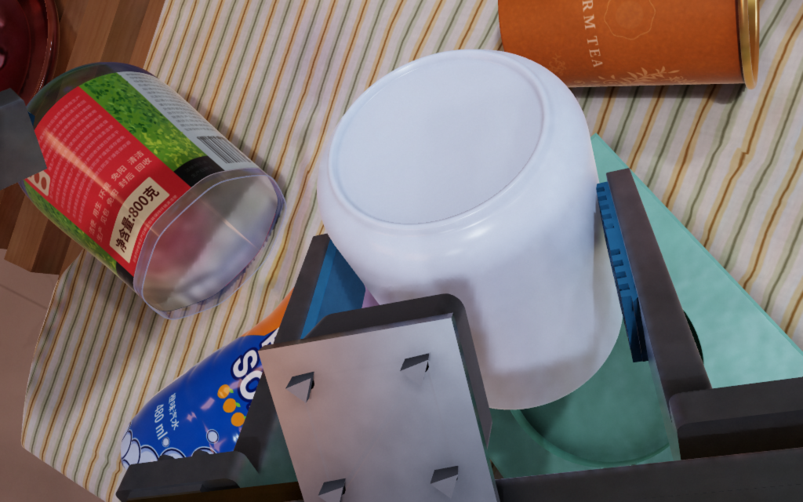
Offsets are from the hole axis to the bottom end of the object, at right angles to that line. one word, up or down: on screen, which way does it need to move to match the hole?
down
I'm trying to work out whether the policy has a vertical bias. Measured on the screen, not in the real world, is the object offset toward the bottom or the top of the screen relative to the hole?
Top
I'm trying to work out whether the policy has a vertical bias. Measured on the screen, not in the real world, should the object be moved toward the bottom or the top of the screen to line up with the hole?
Bottom
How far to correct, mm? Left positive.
-23.3 mm
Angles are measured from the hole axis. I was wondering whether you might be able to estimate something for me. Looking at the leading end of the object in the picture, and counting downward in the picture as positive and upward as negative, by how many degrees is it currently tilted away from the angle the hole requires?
+25°
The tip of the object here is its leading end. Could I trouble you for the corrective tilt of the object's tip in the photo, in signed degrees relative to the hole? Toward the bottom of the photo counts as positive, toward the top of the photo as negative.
-25°
